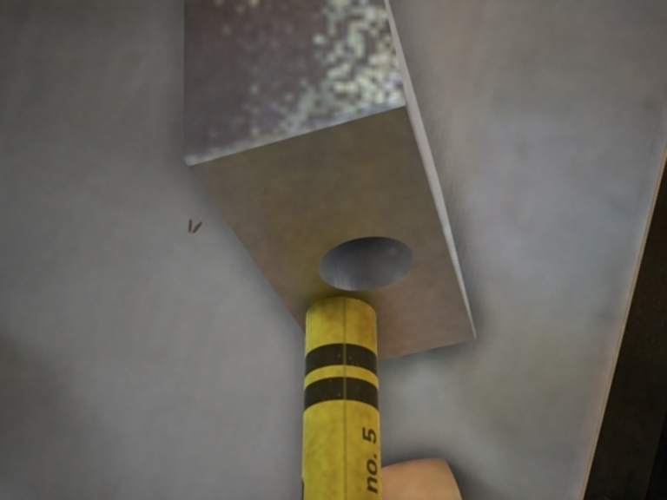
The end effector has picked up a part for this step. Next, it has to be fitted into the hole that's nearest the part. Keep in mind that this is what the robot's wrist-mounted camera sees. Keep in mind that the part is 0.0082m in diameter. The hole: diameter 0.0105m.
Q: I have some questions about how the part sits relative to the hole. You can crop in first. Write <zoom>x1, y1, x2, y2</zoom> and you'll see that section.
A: <zoom>220, 160, 560, 500</zoom>
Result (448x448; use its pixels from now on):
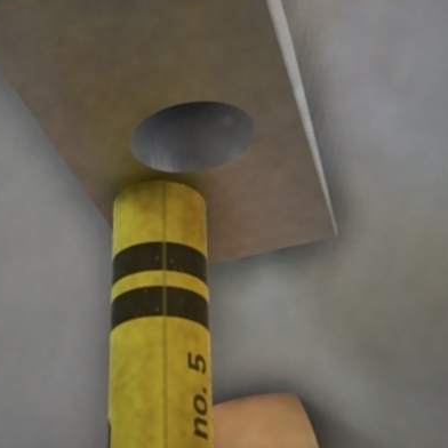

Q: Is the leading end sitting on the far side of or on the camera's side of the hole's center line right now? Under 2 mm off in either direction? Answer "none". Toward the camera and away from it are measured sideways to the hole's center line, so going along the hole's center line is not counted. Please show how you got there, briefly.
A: Leading end at [159, 202], hole at [193, 138]
Gap along the axis ≈ 0.5 mm
Pushed straight in, it lands at [159, 197]
Its miss has a component of 53.5 px away from the camera
Scale that way ≈ 6.08 px/mm
Offset = 53.5 / 6.08 = 8.8 mm
=> Far side

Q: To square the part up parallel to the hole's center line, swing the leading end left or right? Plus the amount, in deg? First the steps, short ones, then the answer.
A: Leading end at [159, 202]
10 mm back along its center line: [159, 305]
If it were straight, that would be at [172, 305]
The difference has a component of 12.8 px left
At about 11.92 px/mm, that's 12.8 / 11.92 = 1.1 mm
Its back end leans asin(1.1 / 10) = 6° that way, so its leading end points right
=> Left, 6°

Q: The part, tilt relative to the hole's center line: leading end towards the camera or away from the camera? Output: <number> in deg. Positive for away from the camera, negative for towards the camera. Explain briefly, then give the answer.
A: Leading end at [159, 202]
10 mm back along its center line: [159, 305]
If it were straight, that would be at [172, 305]
The difference has a component of 0.7 px towards the camera
At about 4.97 px/mm, that's 0.7 / 4.97 = 0.1 mm
Its back end leans asin(0.1 / 10) = 1° that way, so its leading end points away from the camera
=> 1

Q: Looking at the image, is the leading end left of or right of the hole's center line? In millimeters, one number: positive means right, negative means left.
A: -3.6

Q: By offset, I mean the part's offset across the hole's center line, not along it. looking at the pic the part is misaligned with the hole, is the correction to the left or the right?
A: to the right
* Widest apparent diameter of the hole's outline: 127 px
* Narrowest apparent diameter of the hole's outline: 69 px
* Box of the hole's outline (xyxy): [130, 101, 256, 172]
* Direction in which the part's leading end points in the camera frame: [0.00, -0.82, 0.57]
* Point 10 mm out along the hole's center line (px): [209, 246]
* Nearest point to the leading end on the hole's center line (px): [193, 143]
